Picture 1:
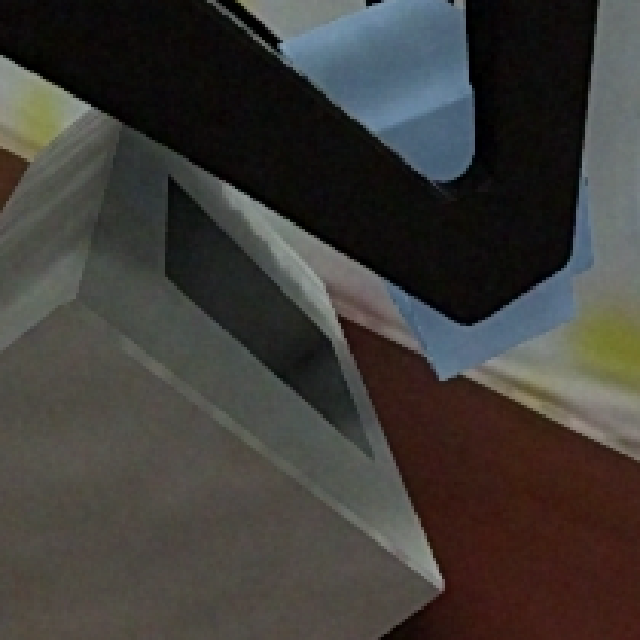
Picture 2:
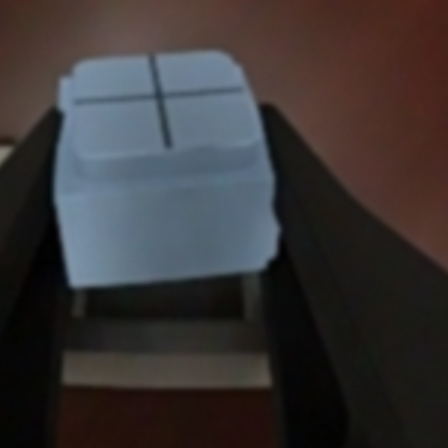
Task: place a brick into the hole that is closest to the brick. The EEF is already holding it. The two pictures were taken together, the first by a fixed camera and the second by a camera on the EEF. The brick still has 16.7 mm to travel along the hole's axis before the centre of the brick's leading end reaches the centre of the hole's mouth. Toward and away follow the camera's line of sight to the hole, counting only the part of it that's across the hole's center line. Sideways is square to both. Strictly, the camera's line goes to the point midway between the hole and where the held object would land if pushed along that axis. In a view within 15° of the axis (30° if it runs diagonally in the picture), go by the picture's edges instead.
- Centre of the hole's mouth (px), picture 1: [270, 316]
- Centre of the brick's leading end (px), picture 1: [360, 217]
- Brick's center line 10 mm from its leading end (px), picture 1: [435, 184]
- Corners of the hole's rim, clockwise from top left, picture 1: [167, 173], [331, 339], [377, 465], [164, 276]
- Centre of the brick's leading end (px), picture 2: [162, 212]
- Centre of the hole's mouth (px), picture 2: [164, 243]
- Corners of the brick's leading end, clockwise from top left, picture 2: [70, 161], [235, 148], [275, 268], [69, 288]
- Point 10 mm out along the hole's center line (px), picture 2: [163, 217]
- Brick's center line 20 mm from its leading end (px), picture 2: [159, 117]
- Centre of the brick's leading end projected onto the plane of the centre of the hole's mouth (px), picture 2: [163, 256]
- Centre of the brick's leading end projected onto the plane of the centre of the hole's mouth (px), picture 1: [254, 300]
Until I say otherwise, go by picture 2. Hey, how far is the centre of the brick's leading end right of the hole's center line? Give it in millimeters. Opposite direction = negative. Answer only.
-0.2
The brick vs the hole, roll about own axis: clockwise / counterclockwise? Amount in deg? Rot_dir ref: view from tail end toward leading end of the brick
Counterclockwise, 8°
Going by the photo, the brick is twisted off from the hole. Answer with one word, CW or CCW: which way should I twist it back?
CW
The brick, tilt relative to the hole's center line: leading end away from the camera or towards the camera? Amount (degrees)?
Towards, 15°
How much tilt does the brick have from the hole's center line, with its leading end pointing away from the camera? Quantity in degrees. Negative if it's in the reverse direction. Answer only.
-15
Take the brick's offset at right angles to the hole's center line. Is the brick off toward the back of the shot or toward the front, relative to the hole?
Toward the front
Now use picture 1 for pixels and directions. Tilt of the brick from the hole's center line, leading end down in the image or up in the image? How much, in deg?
Up, 13°
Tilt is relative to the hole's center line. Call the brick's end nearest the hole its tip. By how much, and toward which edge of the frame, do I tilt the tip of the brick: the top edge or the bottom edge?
13° toward the bottom edge
